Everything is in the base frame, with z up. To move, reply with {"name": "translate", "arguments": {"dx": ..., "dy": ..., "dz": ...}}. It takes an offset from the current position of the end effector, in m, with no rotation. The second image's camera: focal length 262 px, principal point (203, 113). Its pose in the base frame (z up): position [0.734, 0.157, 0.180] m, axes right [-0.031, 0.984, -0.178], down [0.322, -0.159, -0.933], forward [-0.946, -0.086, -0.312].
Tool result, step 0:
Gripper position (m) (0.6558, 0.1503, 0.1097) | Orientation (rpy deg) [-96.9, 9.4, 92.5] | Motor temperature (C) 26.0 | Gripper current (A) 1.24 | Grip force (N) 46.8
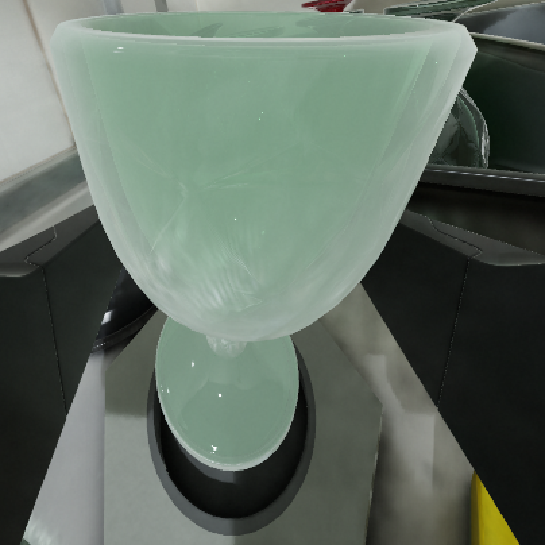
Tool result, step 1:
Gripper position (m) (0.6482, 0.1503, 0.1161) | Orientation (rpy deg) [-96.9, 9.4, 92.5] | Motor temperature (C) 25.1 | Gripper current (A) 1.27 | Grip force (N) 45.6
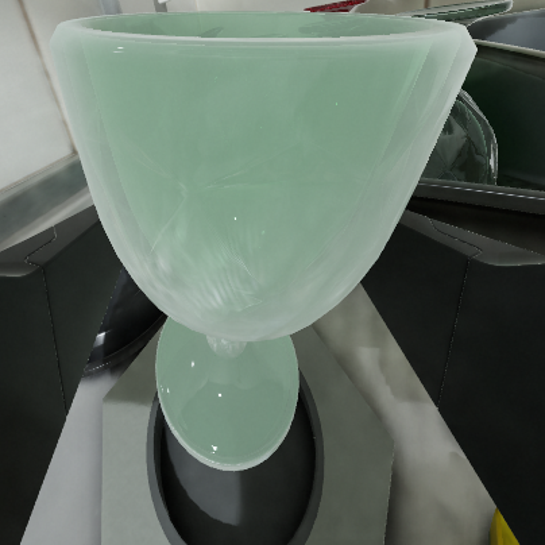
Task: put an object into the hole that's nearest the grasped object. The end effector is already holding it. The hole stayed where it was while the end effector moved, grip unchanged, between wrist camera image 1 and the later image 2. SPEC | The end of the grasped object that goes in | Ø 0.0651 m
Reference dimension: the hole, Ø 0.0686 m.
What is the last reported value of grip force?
45.6 N
